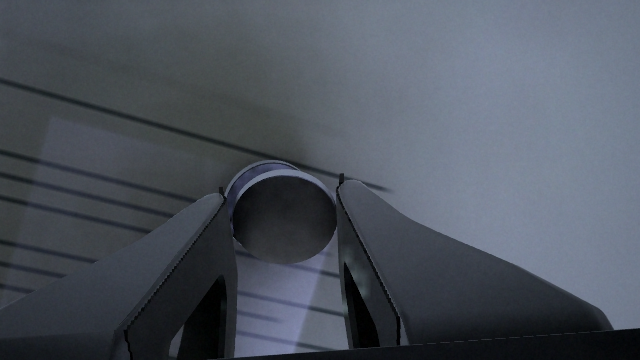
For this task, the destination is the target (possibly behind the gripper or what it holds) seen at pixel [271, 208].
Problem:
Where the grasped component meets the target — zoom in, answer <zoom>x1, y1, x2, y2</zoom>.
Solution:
<zoom>140, 80, 370, 310</zoom>
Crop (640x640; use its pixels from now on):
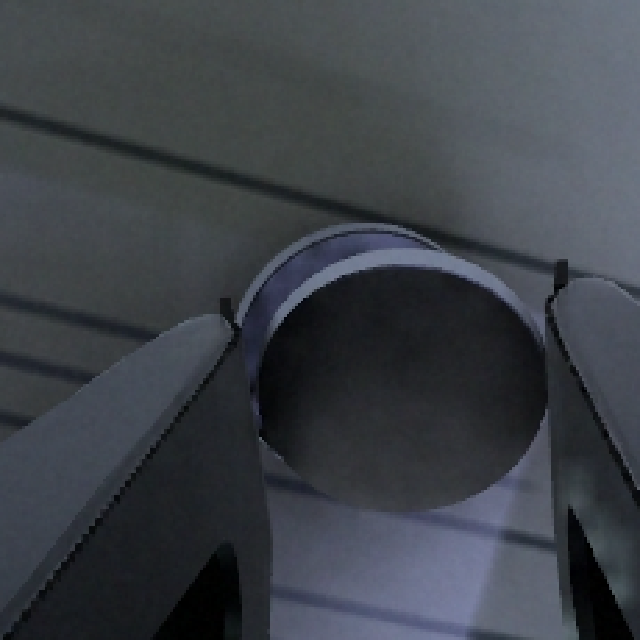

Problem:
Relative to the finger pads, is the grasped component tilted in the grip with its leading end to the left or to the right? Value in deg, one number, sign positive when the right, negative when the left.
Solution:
0

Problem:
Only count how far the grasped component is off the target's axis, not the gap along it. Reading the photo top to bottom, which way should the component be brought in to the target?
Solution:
Toward the bottom

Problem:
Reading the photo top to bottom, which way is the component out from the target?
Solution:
Toward the top

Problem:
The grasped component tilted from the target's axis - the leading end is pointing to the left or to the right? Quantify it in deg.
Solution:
right, 12°

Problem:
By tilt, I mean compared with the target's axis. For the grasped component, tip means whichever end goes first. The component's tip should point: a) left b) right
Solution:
a

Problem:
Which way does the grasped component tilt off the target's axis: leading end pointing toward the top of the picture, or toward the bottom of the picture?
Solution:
up

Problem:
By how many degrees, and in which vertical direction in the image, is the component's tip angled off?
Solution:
15° up

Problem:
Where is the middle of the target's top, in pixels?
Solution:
(365, 357)

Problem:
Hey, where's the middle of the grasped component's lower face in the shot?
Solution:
(402, 369)

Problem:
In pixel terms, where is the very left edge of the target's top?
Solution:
(231, 367)

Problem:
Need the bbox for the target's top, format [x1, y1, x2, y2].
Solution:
[233, 228, 493, 485]

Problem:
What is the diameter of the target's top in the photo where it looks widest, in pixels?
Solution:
268 px

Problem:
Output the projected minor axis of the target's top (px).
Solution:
249 px

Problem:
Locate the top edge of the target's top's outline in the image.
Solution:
(363, 226)

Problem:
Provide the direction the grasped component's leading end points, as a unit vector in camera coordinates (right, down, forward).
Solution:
[-0.06, -0.47, 0.88]

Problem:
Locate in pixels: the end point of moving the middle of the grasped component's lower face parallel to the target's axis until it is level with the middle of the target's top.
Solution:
(364, 327)
